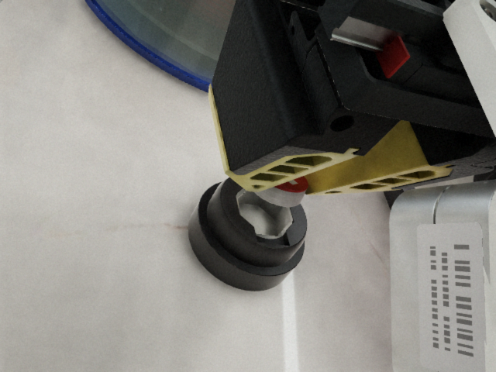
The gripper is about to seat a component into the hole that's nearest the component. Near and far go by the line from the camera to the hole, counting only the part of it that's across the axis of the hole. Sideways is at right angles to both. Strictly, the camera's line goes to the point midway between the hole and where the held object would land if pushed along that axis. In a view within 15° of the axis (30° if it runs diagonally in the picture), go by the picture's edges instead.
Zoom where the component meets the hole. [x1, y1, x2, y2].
[190, 130, 340, 280]
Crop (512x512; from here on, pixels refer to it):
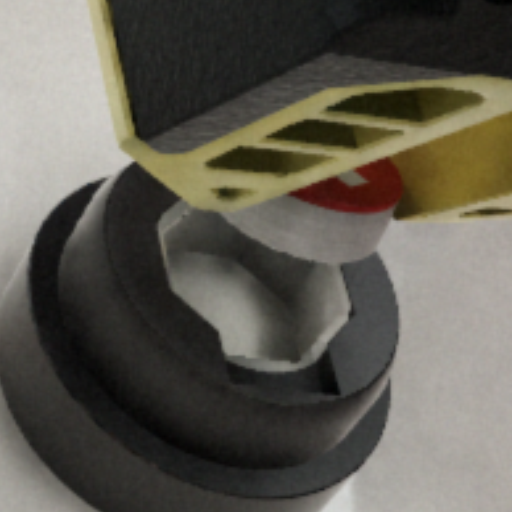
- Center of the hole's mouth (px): x=259, y=278
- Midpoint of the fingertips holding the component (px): x=291, y=174
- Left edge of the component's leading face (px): x=206, y=168
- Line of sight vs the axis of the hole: 48°
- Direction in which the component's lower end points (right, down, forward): [-0.33, 0.83, 0.46]
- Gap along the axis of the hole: 15.7 mm
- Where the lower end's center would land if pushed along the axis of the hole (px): x=233, y=290
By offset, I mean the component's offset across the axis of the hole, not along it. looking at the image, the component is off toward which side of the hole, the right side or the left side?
the left side
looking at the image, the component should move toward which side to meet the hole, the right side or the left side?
the right side
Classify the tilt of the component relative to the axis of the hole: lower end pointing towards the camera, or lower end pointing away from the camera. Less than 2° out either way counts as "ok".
Towards
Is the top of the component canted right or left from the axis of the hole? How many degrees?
11° left
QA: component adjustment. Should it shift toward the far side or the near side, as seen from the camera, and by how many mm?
Far side, 4.6 mm
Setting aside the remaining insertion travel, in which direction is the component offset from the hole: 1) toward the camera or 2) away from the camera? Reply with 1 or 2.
1
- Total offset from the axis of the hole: 5.0 mm
